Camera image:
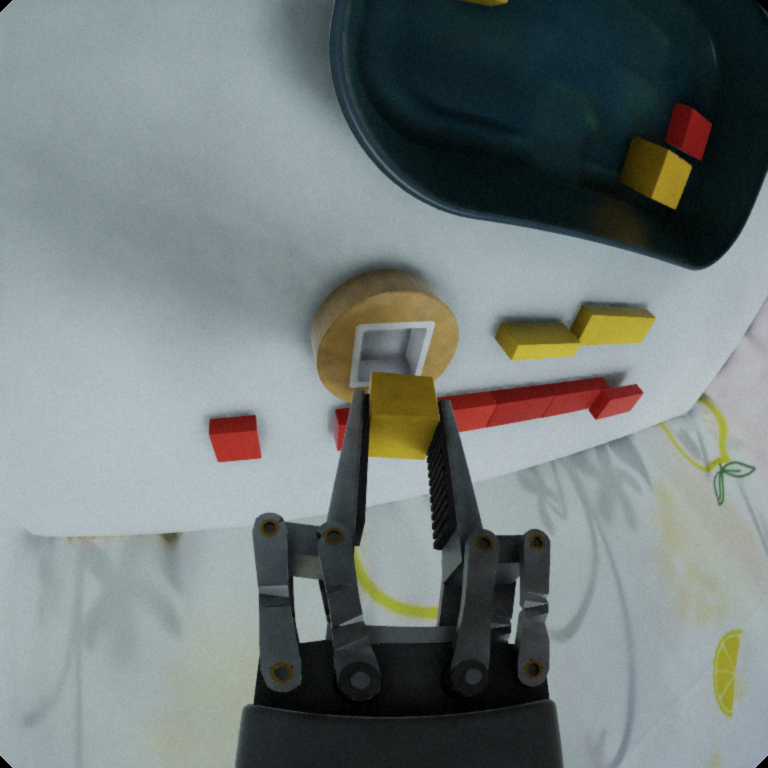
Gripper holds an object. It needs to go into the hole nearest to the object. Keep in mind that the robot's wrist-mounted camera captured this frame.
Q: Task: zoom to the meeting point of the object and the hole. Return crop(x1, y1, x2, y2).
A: crop(320, 290, 510, 480)
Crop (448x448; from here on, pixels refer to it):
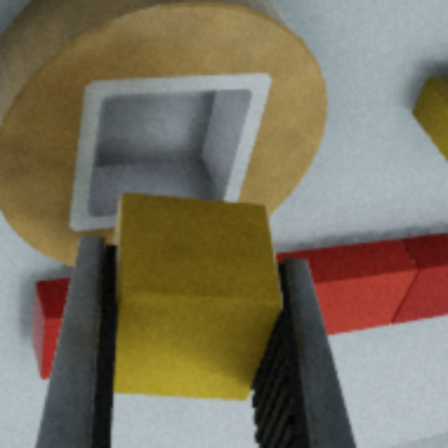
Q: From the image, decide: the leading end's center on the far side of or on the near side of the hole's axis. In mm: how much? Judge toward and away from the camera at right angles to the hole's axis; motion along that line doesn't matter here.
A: far side, 9.9 mm
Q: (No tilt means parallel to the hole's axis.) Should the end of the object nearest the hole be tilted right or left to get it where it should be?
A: left
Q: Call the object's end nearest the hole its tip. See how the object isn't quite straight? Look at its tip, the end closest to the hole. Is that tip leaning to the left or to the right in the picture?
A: Right
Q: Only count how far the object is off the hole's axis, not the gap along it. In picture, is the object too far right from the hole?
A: No
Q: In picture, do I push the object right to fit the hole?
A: Yes
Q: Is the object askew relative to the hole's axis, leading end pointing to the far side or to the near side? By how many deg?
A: far side, 8 deg
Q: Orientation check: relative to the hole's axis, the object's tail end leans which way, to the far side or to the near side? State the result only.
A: near side
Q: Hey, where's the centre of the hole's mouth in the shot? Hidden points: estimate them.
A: [167, 155]
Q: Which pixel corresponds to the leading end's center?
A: [183, 249]
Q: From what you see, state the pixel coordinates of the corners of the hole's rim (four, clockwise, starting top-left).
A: [101, 95], [253, 88], [222, 205], [86, 218]
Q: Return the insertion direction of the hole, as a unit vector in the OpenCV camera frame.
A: [-0.27, -0.70, 0.66]
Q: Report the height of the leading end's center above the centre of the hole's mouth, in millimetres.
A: 17.0 mm
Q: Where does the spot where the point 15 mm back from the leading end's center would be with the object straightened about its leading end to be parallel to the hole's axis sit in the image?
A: [206, 305]
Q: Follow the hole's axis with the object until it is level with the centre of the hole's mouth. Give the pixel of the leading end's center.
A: [160, 193]
